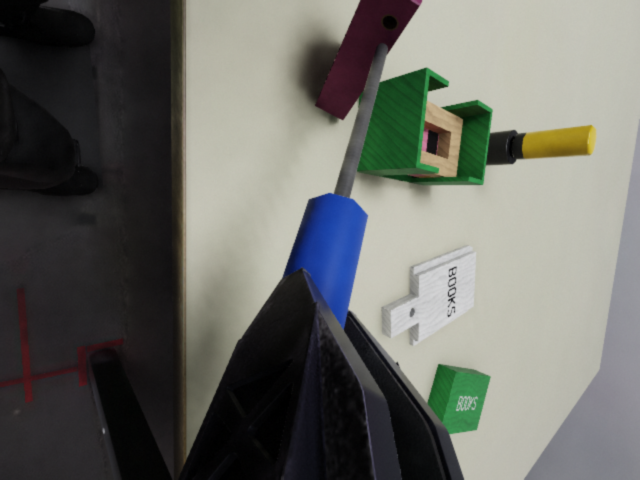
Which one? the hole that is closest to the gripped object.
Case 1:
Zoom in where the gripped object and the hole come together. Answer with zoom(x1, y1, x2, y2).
zoom(300, 0, 440, 140)
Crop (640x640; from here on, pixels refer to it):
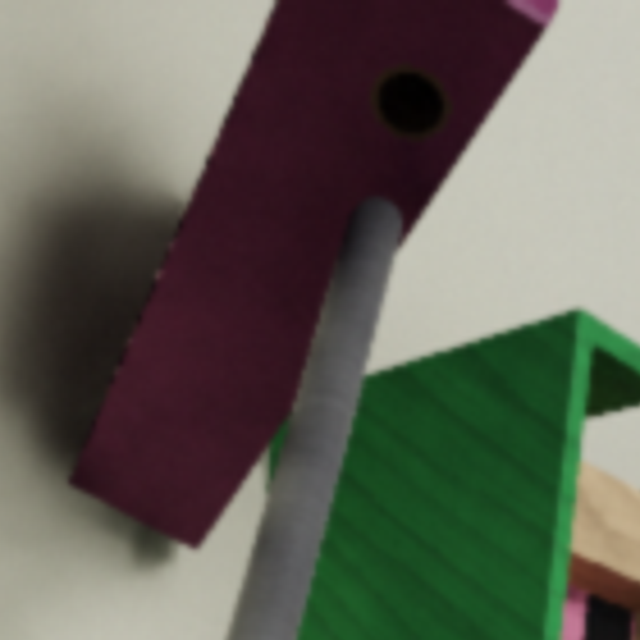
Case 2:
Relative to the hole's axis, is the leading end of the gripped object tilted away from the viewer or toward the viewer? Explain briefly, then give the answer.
If it were straight, the gripped object would be seen about 48° from end-on
It's seen about 28° from end-on
Its back end leans 48 - 28 = 20° toward the viewer, so its leading end points away from the viewer
Answer: away
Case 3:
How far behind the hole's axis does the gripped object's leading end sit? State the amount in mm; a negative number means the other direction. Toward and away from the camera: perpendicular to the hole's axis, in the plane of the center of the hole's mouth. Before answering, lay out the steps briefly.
Leading end at (378,214), hole at (410,103)
Gap along the axis ≈ 1.5 mm
Pushed straight in, it lands at (384,199)
Its miss has a component of 97.2 px away from the viewer
Scale that way ≈ 10.54 px/mm
Offset = 97.2 / 10.54 = 9.2 mm
Answer: 9.2
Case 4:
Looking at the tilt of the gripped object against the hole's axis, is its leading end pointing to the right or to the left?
left
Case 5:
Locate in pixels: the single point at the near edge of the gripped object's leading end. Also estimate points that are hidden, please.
(388,189)
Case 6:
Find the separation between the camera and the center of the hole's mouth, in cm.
13.6 cm
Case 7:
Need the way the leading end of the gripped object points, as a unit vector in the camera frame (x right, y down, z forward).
[0.24, -0.83, 0.49]
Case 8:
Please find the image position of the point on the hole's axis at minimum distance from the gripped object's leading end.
(403,120)
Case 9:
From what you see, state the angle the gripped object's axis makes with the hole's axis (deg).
21
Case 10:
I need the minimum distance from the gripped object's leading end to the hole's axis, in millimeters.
9.3
